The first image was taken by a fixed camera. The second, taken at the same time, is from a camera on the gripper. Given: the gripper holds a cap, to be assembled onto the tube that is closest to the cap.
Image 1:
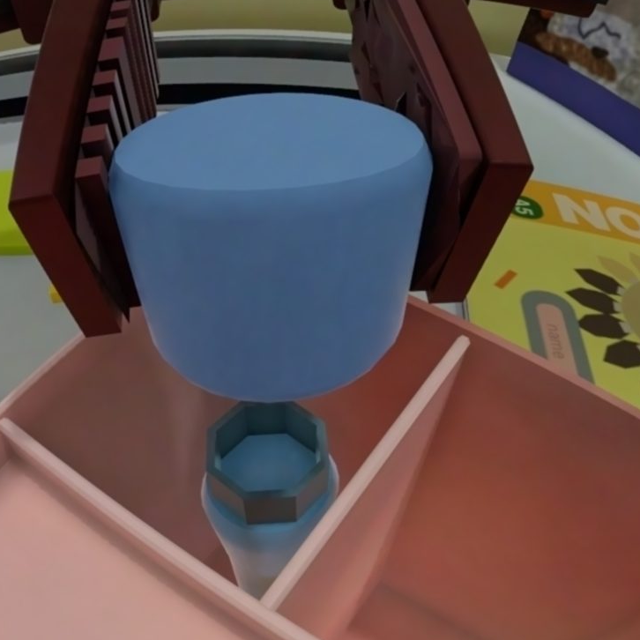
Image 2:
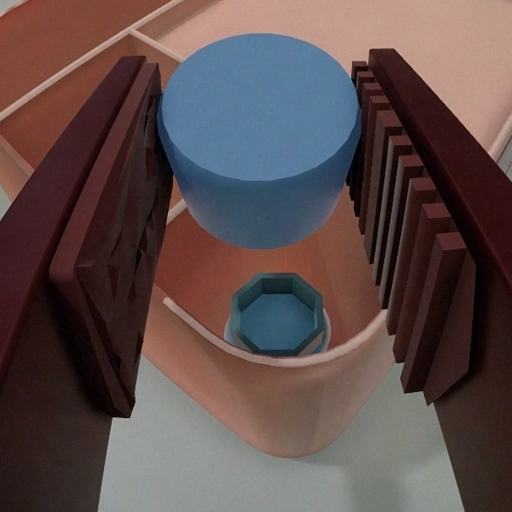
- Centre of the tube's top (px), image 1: (266, 445)
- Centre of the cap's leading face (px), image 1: (276, 322)
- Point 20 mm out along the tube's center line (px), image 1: (260, 358)
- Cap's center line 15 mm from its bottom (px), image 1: (270, 191)
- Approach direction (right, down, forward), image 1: [-0.06, 0.54, 0.84]
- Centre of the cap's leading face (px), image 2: (261, 183)
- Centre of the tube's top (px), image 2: (277, 312)
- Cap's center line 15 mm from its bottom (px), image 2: (260, 126)
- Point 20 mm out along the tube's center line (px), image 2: (275, 267)
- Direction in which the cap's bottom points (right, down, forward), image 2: [-0.02, 0.62, 0.79]
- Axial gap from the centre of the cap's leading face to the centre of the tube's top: 33.9 mm
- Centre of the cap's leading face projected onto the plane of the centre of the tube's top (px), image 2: (267, 278)
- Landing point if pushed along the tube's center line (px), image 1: (282, 488)
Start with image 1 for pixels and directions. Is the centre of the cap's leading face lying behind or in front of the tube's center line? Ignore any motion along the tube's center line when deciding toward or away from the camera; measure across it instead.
In front
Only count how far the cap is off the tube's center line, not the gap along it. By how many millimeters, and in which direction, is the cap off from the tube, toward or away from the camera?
8.2 mm toward the camera
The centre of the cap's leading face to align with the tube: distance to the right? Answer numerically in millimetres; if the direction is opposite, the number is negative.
-2.1
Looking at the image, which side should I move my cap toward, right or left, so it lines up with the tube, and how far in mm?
Left, 2.1 mm
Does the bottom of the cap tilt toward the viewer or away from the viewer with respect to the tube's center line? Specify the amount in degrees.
5.9° toward
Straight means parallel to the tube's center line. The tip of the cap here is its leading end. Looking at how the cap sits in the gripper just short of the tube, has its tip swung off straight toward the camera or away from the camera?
Its tip has swung 5.9° toward the camera.
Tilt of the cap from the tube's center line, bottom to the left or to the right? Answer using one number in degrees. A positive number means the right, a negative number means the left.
1.2
